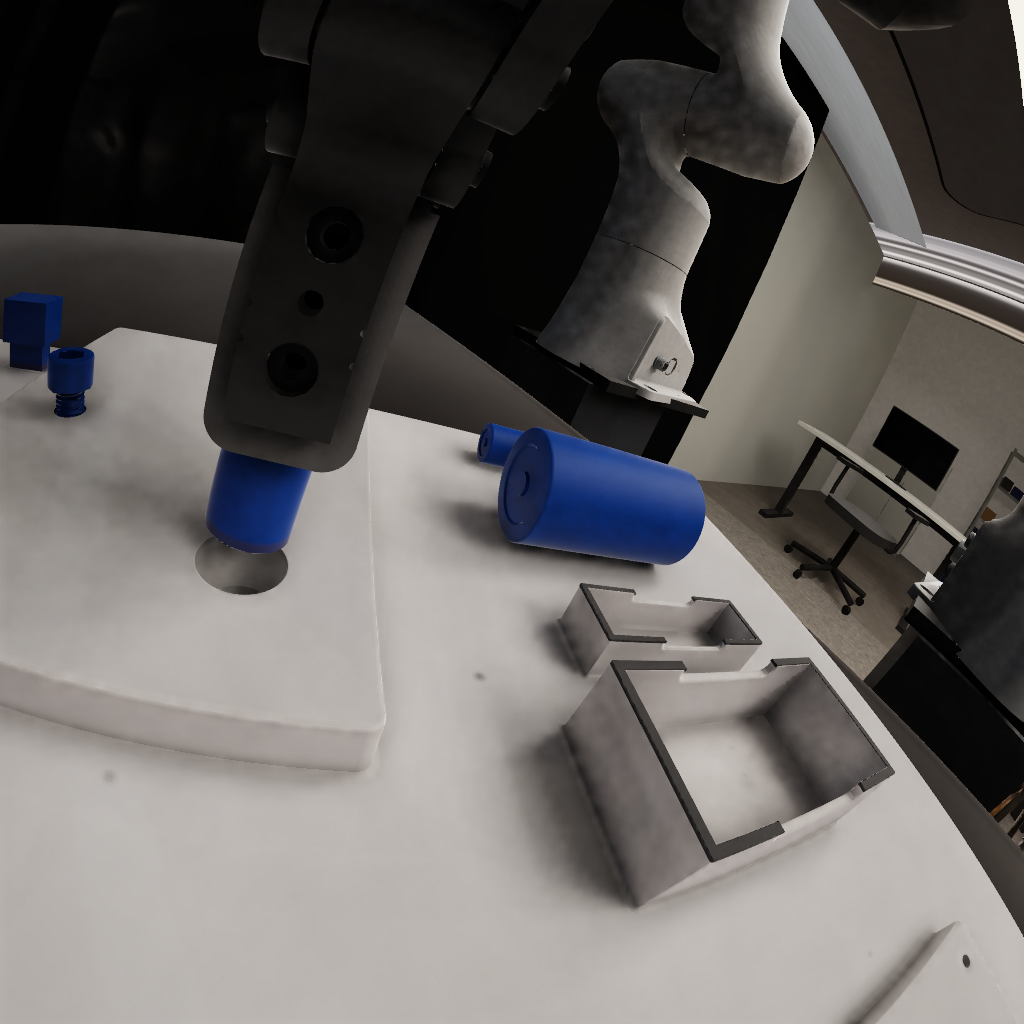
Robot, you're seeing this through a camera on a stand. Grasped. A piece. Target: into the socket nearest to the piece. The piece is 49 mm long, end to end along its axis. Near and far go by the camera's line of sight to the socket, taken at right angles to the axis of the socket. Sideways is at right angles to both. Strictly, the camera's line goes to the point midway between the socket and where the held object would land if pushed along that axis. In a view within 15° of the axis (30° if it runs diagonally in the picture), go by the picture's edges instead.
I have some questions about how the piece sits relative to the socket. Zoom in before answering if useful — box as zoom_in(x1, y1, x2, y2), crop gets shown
zoom_in(140, 420, 370, 650)
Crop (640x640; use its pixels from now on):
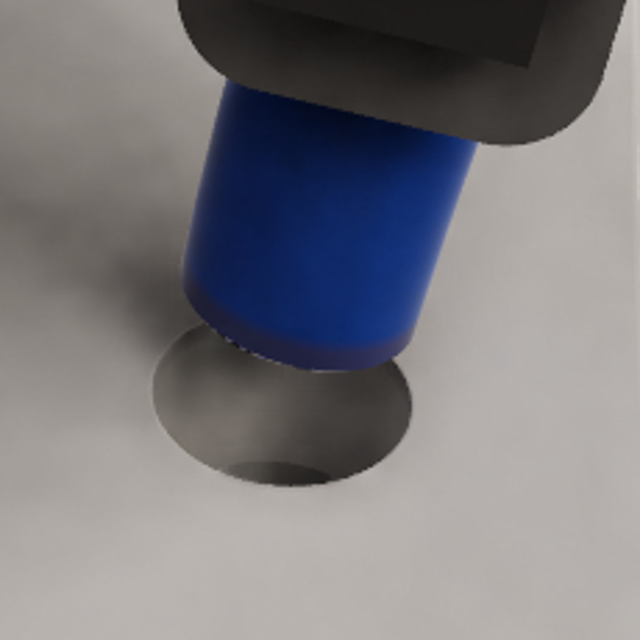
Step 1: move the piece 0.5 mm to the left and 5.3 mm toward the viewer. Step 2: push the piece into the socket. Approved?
No. Tilt the piece's top 8 deg to the left and 3 deg toward the viewer, pivoting on its lower end. Then make that move, and guide it straight in.
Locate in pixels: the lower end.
(297, 299)
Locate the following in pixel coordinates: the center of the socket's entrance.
(282, 391)
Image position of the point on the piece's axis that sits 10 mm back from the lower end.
(335, 165)
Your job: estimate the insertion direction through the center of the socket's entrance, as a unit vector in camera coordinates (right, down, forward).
[-0.36, 0.82, 0.44]
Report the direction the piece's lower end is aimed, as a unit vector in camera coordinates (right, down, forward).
[-0.46, 0.83, 0.32]
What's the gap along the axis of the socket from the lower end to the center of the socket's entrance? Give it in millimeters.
3.3 mm
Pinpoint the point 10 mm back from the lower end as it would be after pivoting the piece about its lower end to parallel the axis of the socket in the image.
(311, 165)
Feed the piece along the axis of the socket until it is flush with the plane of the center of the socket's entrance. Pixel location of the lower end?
(293, 339)
